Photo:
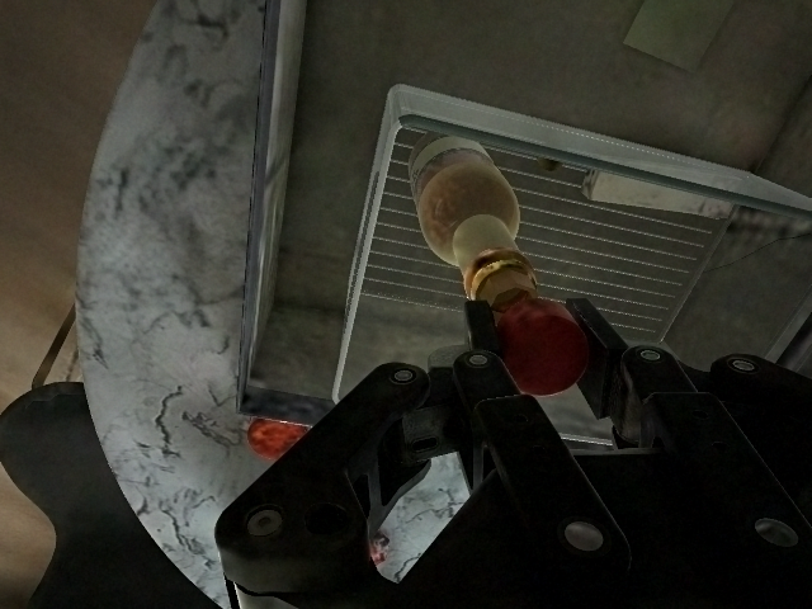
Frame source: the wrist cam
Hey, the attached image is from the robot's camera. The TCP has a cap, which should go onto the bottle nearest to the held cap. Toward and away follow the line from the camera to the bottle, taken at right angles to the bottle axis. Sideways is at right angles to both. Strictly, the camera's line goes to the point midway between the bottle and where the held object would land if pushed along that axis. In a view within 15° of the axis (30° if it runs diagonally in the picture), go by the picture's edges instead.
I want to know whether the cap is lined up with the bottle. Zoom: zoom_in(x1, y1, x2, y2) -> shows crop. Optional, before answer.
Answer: zoom_in(430, 220, 640, 430)
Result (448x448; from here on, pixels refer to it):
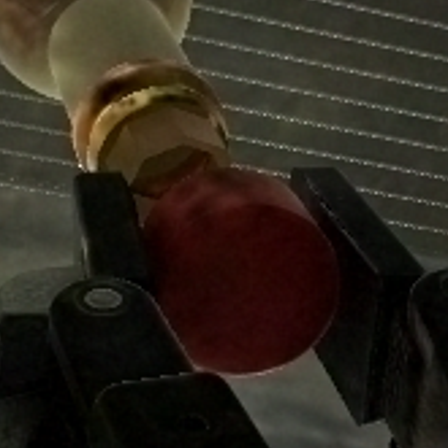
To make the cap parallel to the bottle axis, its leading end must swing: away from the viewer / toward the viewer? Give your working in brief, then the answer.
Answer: If it were straight, the cap would be seen about 38° from end-on
It's seen about 28° from end-on
Its tail end leans 38 - 28 = 10° toward the viewer, so its leading end points away from the viewer
=> toward
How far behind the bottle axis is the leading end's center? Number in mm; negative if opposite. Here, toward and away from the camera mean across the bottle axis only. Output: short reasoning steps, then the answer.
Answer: Leading end at [224, 250], bottle at [178, 189]
Gap along the axis ≈ 24.1 mm
Pushed straight on, it lands at [181, 164]
Its miss has a component of 22.2 px toward the viewer
Scale that way ≈ 5.25 px/mm
Offset = 22.2 / 5.25 = 4.2 mm
=> -4.2
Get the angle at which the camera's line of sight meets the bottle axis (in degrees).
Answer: 35 deg
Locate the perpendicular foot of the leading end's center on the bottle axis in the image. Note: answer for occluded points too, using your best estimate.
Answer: [220, 277]
